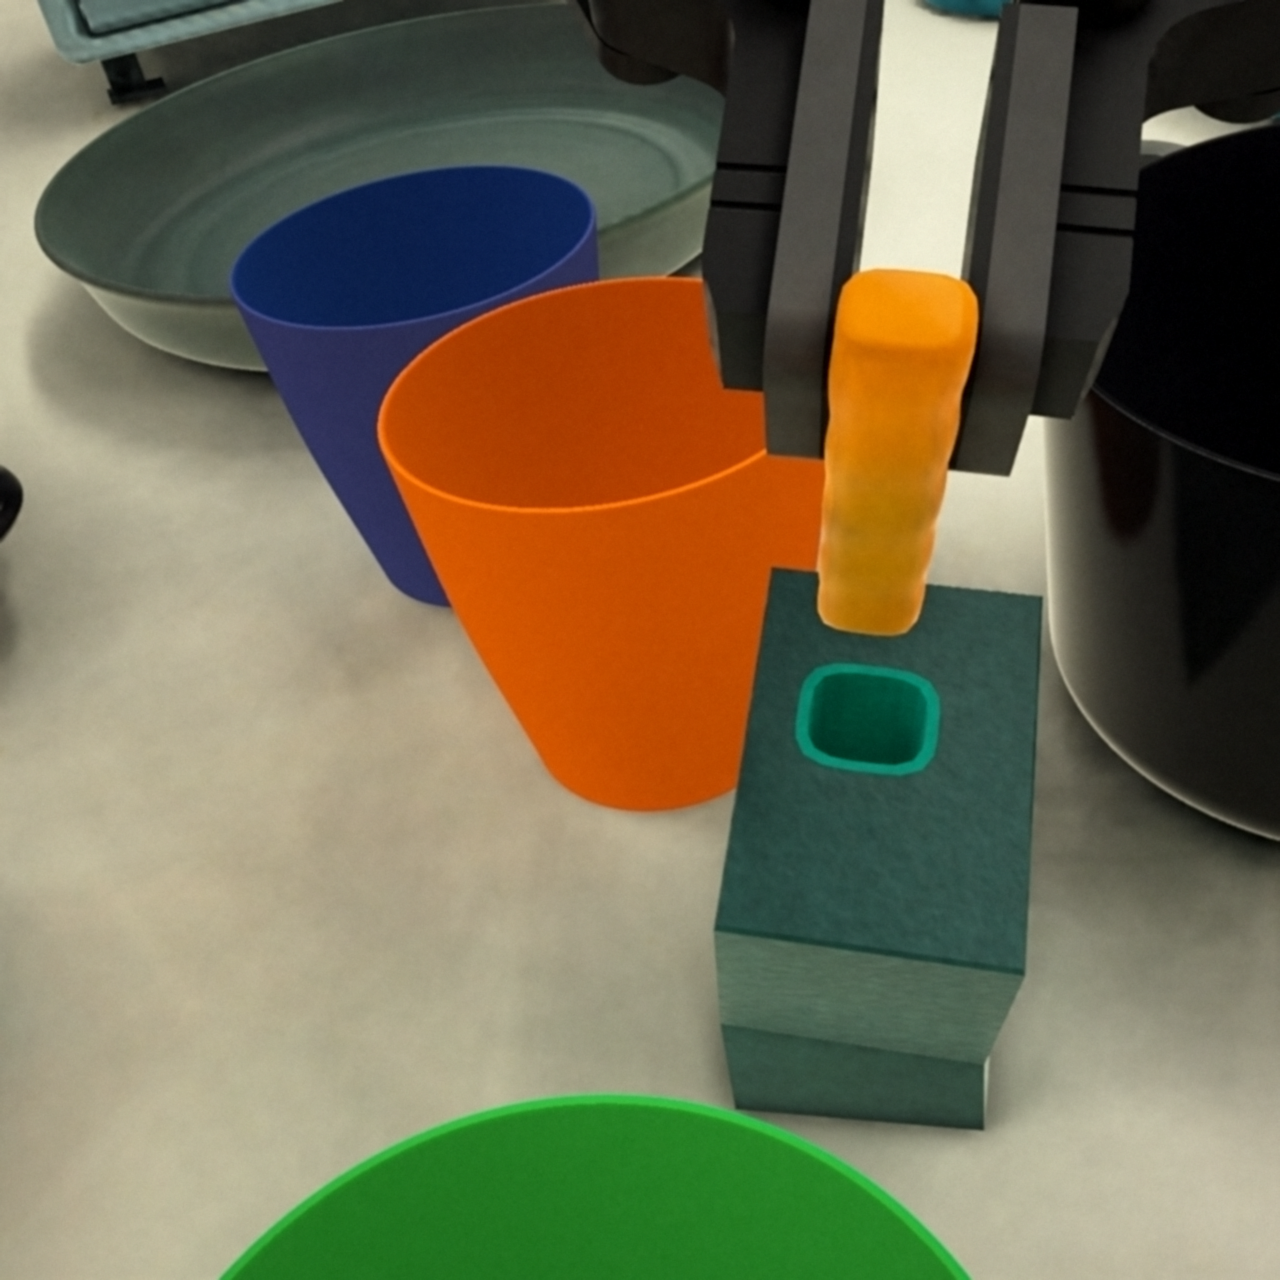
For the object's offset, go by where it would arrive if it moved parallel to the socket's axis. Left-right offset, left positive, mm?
1.7 mm
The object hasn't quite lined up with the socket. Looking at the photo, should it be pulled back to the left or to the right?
It should be pulled back to the right.
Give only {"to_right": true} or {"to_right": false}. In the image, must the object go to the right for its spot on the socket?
{"to_right": true}
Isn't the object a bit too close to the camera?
Yes
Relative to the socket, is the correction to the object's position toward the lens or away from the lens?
Away from the lens
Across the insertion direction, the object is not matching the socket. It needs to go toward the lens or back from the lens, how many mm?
Back from the lens, 4.0 mm.
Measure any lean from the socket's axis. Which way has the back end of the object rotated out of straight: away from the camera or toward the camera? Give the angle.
Toward the camera, 8°
